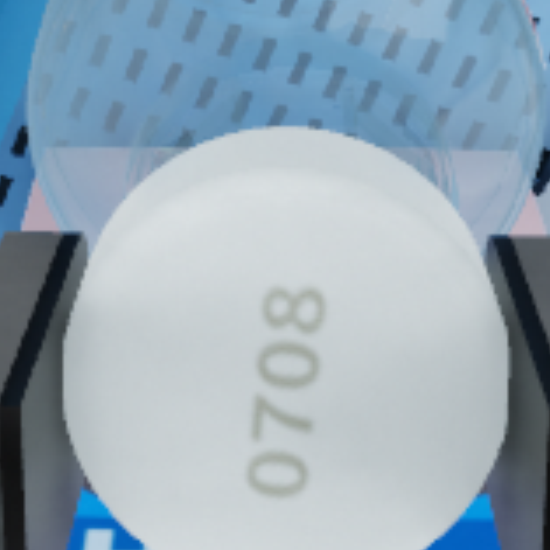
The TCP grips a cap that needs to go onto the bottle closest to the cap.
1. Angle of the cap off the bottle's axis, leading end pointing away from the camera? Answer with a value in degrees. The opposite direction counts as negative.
10
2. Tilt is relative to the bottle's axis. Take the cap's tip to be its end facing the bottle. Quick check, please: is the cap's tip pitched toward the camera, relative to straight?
No
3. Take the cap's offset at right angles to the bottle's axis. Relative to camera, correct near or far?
Far
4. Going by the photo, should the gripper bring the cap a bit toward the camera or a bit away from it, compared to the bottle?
A bit away from the camera, 2.7 mm.
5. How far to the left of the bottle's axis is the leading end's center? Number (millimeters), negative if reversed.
0.8
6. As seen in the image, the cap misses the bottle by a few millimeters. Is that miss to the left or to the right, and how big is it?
To the left, 0.8 mm
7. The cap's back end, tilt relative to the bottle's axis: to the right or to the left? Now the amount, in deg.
1 degree left
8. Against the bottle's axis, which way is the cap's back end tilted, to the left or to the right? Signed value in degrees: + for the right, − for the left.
-1
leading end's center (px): (285, 320)
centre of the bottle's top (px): (292, 261)
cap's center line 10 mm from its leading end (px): (285, 363)
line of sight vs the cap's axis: 20 degrees
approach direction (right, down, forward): [0.01, -0.40, 0.92]
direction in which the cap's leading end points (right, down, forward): [0.03, -0.24, 0.97]
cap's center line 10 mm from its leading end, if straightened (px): (287, 381)
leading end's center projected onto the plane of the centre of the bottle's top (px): (283, 236)
